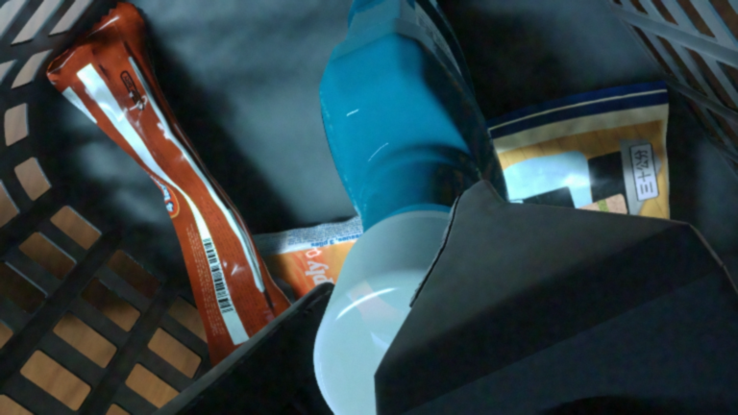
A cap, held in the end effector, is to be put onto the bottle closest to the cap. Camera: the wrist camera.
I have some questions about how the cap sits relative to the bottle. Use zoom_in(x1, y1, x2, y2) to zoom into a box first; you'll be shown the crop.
zoom_in(320, 165, 570, 415)
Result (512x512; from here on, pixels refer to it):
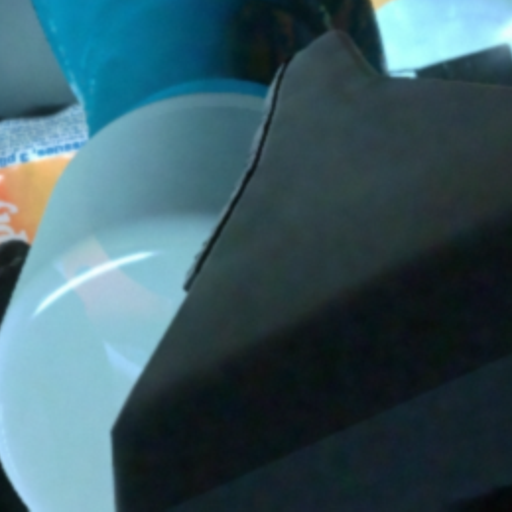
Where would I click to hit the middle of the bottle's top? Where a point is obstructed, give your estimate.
[218, 203]
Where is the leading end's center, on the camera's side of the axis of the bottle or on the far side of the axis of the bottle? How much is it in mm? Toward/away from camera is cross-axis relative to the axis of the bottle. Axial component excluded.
Far side, 2.3 mm
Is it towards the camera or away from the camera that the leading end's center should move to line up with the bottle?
Towards
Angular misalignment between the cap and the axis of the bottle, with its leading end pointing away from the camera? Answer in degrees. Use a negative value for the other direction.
6
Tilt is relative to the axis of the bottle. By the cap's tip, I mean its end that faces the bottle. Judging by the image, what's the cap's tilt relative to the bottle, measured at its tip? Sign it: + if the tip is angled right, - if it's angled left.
4°
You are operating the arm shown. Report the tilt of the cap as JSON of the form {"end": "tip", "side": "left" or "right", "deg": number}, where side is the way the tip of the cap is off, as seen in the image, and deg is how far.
{"end": "tip", "side": "right", "deg": 4}
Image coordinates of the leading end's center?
[218, 253]
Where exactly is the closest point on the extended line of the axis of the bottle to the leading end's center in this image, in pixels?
[220, 233]
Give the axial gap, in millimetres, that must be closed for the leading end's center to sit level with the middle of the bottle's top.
5.0 mm
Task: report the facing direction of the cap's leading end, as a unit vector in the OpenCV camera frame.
[0.12, -0.37, 0.92]
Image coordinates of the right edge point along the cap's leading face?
[400, 251]
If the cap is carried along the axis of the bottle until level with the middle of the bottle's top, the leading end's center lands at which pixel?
[217, 223]
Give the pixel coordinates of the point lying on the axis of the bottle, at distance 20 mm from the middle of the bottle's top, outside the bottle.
[225, 335]
